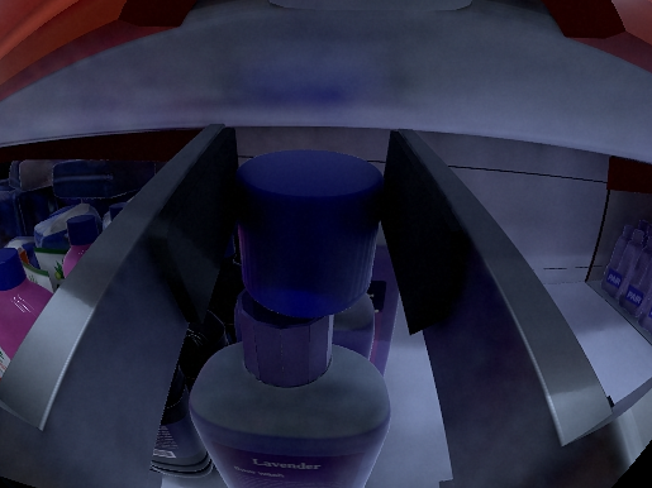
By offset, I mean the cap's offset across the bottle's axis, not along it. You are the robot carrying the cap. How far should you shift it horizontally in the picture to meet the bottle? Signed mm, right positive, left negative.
-7 mm

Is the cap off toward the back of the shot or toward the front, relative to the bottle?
Toward the front

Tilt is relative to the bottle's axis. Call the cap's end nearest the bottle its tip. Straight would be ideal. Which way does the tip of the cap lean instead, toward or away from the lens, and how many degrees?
Away from the lens, 11°

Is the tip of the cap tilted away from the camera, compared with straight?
Yes
